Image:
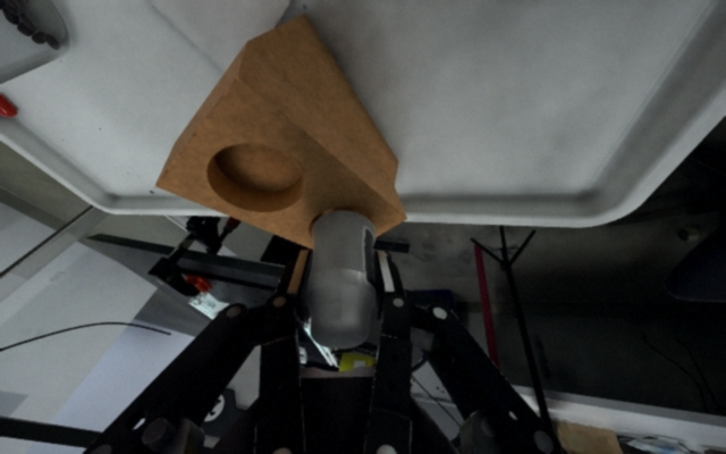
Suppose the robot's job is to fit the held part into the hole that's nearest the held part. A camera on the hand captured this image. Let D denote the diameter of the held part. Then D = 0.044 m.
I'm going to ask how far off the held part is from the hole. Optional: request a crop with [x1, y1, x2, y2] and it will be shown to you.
[230, 170, 480, 420]
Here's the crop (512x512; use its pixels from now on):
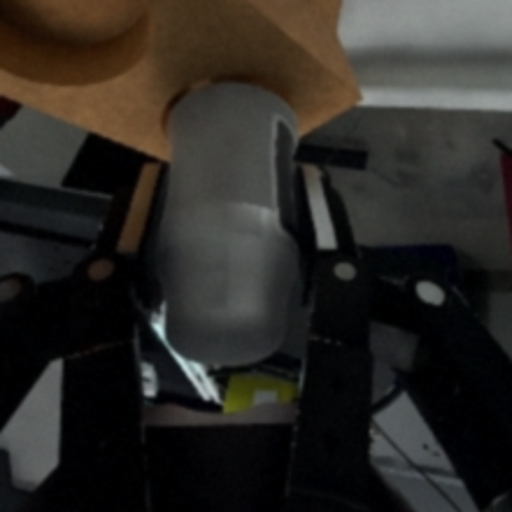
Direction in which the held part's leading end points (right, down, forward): [-0.03, -0.69, 0.72]
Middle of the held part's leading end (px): (233,131)
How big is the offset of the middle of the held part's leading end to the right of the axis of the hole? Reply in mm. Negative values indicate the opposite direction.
+1
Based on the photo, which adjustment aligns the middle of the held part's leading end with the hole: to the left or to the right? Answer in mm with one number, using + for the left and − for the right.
+1
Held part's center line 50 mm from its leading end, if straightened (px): (260,277)
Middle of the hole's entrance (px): (228,118)
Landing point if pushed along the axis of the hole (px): (230,114)
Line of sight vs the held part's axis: 46°
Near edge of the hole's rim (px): (220,75)
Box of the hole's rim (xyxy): [160, 73, 293, 155]
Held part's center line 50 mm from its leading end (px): (227,267)
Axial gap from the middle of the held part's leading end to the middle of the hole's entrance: 7 mm
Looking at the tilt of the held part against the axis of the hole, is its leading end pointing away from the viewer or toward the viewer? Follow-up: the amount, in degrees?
Away, 10°
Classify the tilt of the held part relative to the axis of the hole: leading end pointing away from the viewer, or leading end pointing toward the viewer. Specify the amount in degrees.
Away, 10°
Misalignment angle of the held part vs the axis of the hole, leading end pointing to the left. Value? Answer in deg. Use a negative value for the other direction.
-9
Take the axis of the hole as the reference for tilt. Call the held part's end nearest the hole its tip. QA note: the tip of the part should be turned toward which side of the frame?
Left
